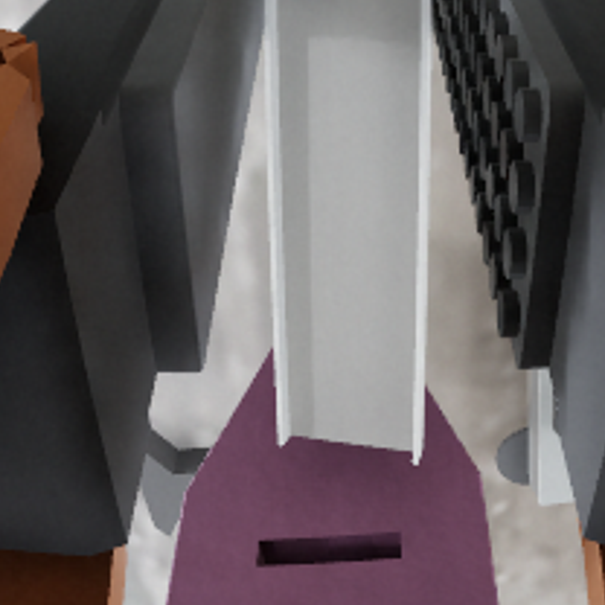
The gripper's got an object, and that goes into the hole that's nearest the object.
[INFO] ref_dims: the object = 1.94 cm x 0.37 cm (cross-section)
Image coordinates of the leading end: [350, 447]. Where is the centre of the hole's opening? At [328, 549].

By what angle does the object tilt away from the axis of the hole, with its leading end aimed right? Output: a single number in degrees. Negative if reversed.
-7
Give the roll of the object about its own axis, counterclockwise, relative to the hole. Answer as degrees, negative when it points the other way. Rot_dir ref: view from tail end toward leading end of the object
-14
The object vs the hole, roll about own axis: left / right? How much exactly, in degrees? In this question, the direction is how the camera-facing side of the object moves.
Left, 14 deg
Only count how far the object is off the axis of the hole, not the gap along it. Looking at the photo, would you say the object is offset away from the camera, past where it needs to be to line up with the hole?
Yes
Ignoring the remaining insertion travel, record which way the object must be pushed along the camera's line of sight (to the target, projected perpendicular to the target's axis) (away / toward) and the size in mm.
Toward, 4.5 mm
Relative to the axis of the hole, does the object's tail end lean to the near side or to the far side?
Far side
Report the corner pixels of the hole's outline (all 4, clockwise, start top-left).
[258, 540], [400, 531], [401, 558], [256, 566]
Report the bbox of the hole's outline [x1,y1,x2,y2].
[256, 531, 401, 566]
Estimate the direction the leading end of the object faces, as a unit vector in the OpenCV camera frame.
[0.00, 0.96, 0.26]
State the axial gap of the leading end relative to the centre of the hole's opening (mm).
15.6 mm
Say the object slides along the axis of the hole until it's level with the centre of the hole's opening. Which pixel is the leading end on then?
[361, 520]
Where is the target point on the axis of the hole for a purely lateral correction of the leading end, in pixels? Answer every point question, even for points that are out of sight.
[314, 477]
